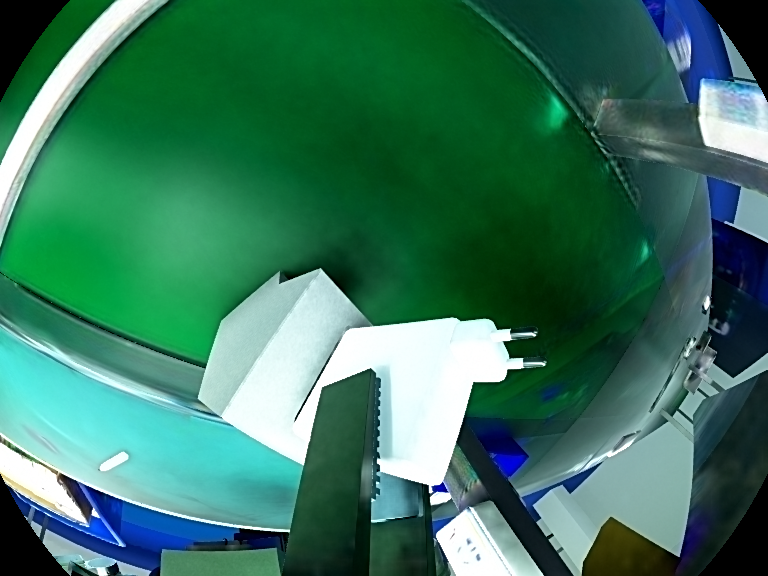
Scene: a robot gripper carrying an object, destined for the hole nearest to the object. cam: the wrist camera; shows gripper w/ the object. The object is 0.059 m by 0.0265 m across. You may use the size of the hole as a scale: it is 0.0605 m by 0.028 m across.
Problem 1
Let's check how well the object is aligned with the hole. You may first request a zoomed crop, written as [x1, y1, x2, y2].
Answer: [220, 150, 620, 550]
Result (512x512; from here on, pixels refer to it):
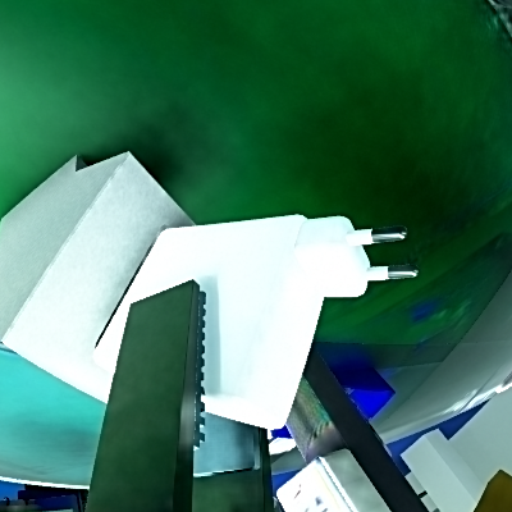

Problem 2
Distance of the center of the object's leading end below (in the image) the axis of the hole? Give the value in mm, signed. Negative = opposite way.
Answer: 2.6

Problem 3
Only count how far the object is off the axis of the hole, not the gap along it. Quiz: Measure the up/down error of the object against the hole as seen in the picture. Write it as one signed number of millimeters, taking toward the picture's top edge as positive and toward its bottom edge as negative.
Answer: -2.6 mm

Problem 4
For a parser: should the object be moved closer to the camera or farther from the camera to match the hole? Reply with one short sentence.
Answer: It should be moved farther from the camera.

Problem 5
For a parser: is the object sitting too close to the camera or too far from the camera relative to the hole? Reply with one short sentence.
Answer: It is too close to the camera.

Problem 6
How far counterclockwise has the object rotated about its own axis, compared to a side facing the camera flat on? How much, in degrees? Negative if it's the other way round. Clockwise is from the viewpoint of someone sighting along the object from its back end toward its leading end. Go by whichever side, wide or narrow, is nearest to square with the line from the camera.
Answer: -25

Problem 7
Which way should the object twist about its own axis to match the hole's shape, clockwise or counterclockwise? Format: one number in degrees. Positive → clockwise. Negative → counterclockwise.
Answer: -1

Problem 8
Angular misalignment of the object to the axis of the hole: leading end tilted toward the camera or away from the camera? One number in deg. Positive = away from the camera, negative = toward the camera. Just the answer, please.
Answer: -1
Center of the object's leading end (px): [148, 307]
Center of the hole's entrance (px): [153, 301]
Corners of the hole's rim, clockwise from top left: [164, 221], [202, 259], [144, 381], [91, 350]
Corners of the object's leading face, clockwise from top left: [161, 228], [197, 265], [137, 386], [88, 357]
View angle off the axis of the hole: 39°
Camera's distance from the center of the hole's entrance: 15.3 cm
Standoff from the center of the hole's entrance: 4.7 mm
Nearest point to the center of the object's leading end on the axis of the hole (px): [160, 301]
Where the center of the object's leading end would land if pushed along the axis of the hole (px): [141, 305]
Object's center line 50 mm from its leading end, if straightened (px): [256, 319]
